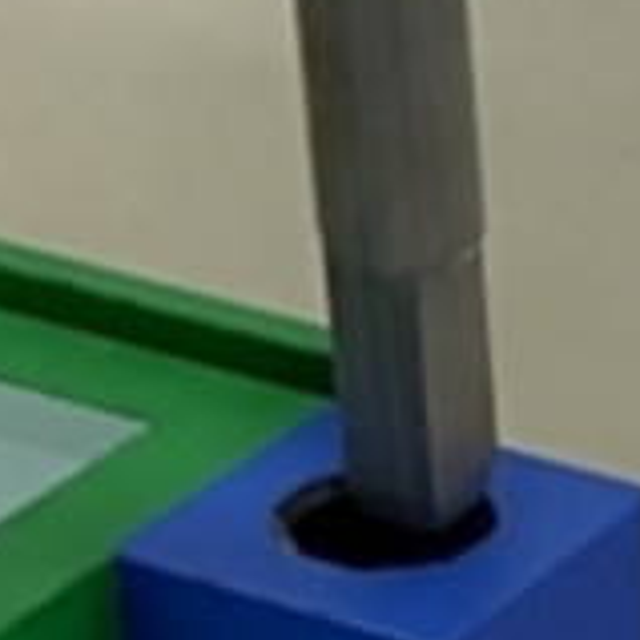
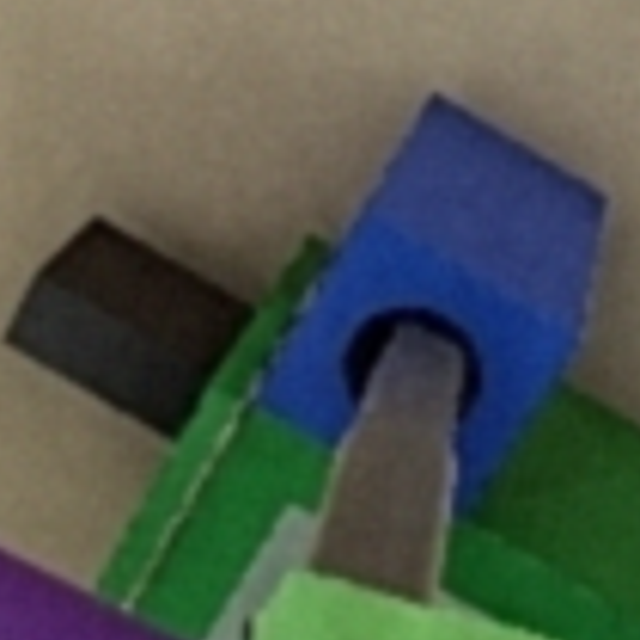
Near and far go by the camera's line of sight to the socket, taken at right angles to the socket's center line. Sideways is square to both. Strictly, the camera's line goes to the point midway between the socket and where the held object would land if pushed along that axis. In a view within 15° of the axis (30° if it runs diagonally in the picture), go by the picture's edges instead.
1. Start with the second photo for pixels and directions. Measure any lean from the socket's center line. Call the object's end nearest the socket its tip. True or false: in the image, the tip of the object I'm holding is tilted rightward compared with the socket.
False
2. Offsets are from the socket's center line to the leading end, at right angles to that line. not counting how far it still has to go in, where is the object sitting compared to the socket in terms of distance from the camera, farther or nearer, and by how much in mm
nearer, 3.2 mm
